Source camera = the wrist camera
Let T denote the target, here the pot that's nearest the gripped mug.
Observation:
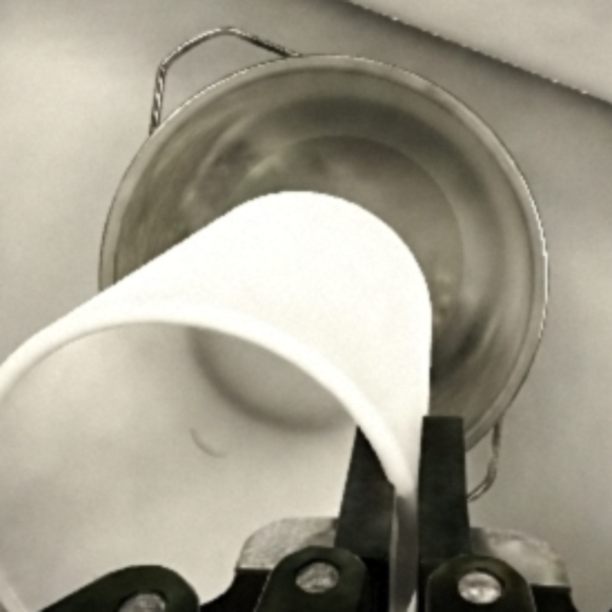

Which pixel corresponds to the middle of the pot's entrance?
[323, 280]
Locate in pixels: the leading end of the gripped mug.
[305, 313]
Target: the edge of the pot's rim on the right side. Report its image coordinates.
[535, 280]
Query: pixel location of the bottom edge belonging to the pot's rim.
[324, 490]
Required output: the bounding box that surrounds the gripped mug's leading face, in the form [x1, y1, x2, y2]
[183, 191, 431, 426]
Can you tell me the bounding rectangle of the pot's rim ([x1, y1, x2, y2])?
[113, 70, 533, 489]
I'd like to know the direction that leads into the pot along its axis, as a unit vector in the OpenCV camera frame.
[0.00, -0.02, 1.00]
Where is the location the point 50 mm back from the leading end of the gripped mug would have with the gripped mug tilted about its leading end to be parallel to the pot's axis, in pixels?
[275, 355]
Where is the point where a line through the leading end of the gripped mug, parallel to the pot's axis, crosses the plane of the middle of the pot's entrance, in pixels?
[309, 308]
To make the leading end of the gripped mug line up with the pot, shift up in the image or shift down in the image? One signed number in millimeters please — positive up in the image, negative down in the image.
7.5
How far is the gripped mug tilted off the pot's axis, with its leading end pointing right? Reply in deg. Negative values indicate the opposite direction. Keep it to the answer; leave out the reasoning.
6.5
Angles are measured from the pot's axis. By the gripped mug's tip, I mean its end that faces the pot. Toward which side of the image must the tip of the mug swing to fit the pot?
Left
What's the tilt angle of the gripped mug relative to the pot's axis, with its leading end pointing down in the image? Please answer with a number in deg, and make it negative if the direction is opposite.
-13.4
